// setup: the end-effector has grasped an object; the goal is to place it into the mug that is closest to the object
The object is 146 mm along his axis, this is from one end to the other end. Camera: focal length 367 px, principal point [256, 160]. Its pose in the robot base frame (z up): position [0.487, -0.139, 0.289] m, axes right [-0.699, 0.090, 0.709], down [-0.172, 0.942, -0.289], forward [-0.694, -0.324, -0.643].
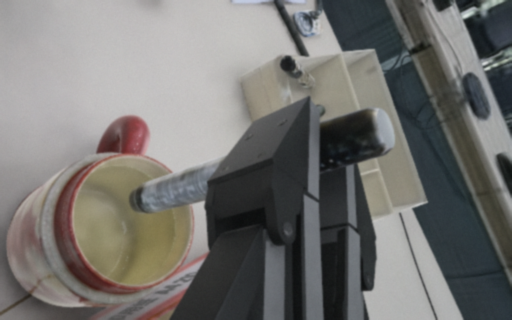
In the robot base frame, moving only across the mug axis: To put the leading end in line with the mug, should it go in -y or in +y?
+y

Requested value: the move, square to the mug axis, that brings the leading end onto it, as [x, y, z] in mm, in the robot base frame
[-2.5, 9.1, 0.0]

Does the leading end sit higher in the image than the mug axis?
Yes

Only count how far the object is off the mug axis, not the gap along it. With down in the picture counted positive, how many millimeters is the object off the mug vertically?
-9.3 mm

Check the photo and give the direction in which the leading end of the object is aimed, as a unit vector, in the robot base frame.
[0.04, -0.05, -1.00]

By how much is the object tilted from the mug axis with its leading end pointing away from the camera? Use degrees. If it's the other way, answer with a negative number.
-1

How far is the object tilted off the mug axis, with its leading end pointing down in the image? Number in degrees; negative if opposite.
-4

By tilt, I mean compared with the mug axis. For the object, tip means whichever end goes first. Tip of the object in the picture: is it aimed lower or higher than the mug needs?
higher

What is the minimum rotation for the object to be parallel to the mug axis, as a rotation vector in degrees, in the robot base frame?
[3, 3, 0]
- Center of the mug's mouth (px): [139, 218]
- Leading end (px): [139, 200]
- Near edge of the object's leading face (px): [128, 205]
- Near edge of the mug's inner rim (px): [77, 244]
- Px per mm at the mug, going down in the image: 1.7
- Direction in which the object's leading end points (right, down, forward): [-0.74, 0.23, 0.63]
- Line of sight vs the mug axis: 31°
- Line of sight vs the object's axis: 33°
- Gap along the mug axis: 4.2 mm
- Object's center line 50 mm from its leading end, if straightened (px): [192, 178]
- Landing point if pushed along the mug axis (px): [136, 202]
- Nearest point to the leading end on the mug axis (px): [143, 216]
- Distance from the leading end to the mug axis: 9.4 mm
